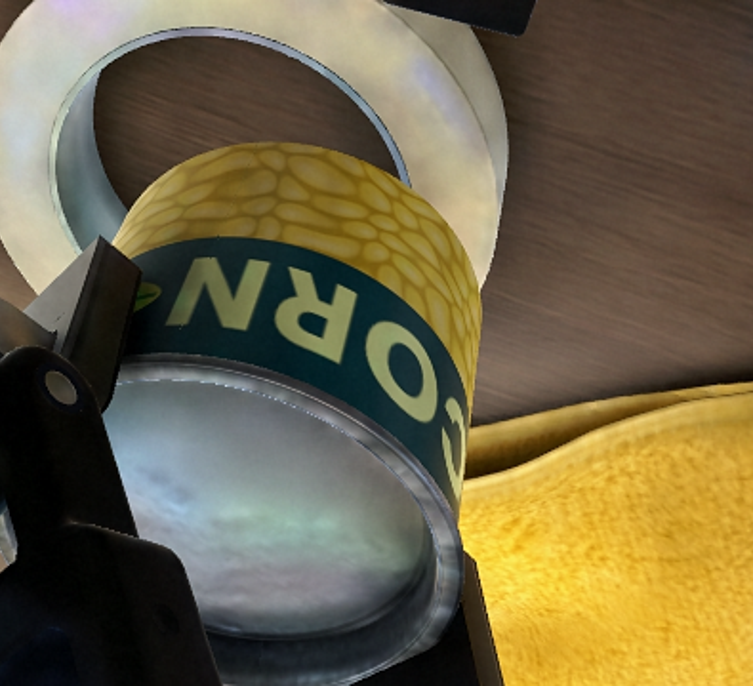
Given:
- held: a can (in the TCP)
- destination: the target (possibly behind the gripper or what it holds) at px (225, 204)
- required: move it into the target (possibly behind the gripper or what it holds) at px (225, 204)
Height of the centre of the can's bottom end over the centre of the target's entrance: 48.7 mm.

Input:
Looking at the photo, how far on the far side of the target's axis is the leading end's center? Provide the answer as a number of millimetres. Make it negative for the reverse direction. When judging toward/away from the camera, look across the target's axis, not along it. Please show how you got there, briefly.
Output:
Leading end at x=292, y=304, target at x=225, y=204
Gap along the axis ≈ 48.7 mm
Pushed straight in, it lands at x=341, y=160
Its miss has a component of 85.0 px to the near side
Scale that way ≈ 4.06 px/mm
Offset = 85.0 / 4.06 = 20.9 mm
So: -20.9
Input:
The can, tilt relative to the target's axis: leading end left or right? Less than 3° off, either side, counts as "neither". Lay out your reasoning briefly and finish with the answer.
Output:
Leading end at x=292, y=304
50 mm back along its center line: x=224, y=519
If it were straight, that would be at x=219, y=518
The difference has a component of 5.4 px right
At about 7.18 px/mm, that's 5.4 / 7.18 = 0.8 mm
Its rear end leans asin(0.8 / 50) = 1° that way, so its leading end points left
So: neither
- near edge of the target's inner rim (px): x=283, y=50
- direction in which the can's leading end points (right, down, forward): [0.22, -0.62, 0.75]
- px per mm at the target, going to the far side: 3.8
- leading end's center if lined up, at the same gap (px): x=160, y=347
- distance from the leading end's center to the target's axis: 28.1 mm
